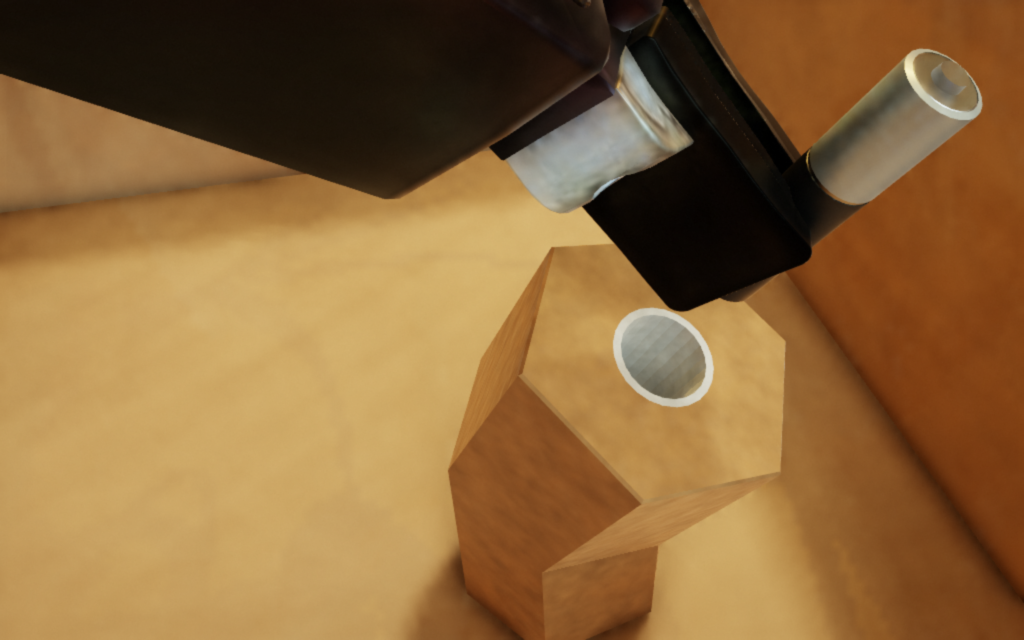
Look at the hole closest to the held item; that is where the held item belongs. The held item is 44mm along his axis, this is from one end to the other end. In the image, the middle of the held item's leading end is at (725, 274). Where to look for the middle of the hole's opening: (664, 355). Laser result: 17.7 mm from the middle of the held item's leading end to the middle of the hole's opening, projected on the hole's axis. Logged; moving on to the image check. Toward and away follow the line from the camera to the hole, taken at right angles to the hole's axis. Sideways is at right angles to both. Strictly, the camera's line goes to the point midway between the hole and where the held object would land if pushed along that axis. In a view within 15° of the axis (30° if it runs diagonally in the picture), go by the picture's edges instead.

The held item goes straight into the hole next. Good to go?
No. Tilt the held item's rear end 3° toward the top of the picture, pivoting on its leading end. Shift the held item 2.3 mm toward the bottom of the picture and 5.3 mm nearer to the camera. Then push it straight in.
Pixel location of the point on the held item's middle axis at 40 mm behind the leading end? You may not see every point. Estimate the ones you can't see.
(926, 97)
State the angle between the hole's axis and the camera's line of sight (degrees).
41°
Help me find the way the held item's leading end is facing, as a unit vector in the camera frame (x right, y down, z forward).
[-0.36, 0.46, 0.82]
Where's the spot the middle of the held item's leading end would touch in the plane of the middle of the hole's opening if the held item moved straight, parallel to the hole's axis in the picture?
(670, 329)
